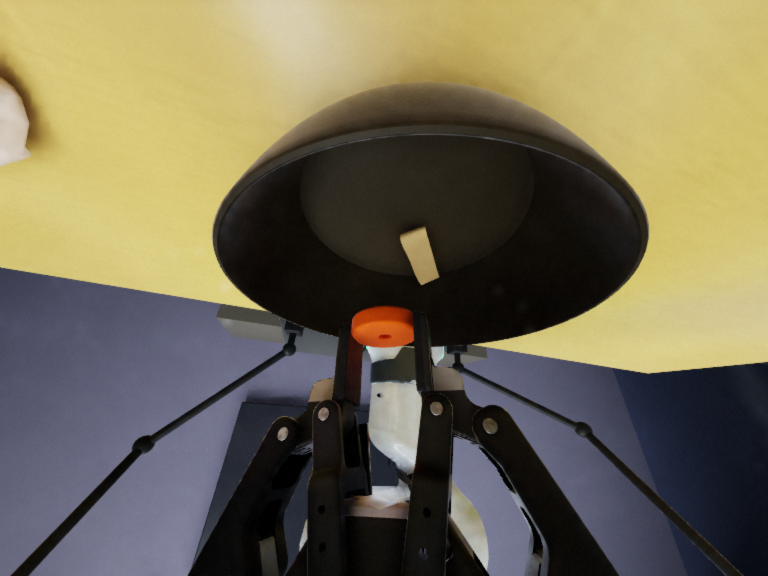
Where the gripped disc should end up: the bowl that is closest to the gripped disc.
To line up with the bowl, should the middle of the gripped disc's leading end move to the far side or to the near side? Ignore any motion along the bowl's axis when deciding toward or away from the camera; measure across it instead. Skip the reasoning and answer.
Near side
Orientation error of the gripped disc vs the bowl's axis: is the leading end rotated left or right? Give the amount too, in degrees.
5° left
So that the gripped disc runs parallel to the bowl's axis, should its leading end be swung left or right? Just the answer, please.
Right
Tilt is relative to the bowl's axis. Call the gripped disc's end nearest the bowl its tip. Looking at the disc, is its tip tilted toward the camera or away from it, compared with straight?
away
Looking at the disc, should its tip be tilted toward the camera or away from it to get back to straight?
toward
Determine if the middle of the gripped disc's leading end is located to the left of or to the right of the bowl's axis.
Left
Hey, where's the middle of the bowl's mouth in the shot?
(409, 304)
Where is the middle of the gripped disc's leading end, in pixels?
(384, 320)
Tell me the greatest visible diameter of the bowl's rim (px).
417
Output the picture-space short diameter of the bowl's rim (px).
210
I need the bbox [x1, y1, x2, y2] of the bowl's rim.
[219, 136, 636, 346]
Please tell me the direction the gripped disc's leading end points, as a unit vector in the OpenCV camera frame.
[-0.01, -0.84, 0.54]
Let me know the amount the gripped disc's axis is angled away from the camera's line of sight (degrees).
65
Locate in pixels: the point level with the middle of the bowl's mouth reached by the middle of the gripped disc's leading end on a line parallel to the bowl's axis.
(385, 315)
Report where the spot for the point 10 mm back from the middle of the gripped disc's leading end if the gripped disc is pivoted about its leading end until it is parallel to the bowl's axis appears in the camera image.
(383, 337)
